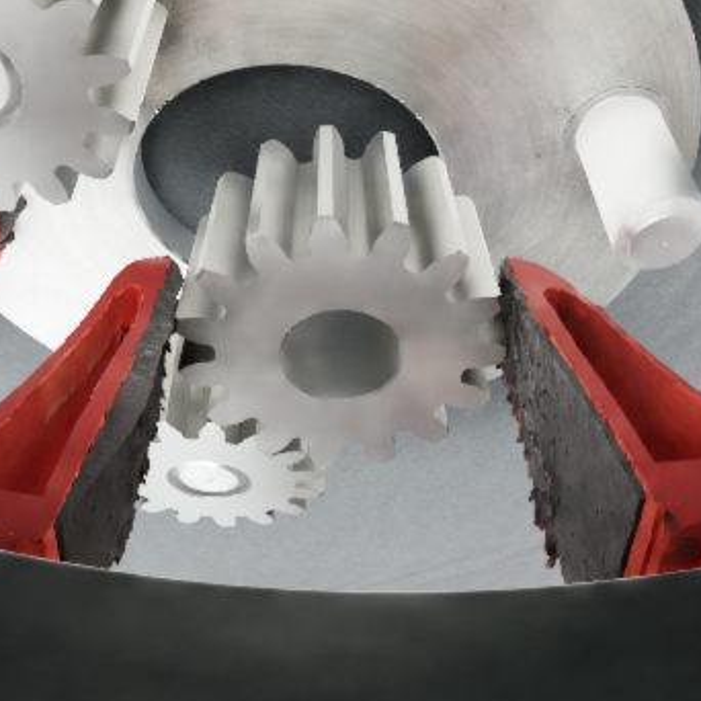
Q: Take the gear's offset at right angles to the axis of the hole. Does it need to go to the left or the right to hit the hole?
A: left

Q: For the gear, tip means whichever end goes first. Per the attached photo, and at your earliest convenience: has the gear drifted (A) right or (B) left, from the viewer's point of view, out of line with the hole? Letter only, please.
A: A

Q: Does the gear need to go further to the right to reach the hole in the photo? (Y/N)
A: N

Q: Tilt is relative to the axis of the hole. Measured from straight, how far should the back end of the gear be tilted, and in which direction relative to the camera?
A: 14°, away from the camera

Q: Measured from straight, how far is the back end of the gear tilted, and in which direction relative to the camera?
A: 14°, toward the camera
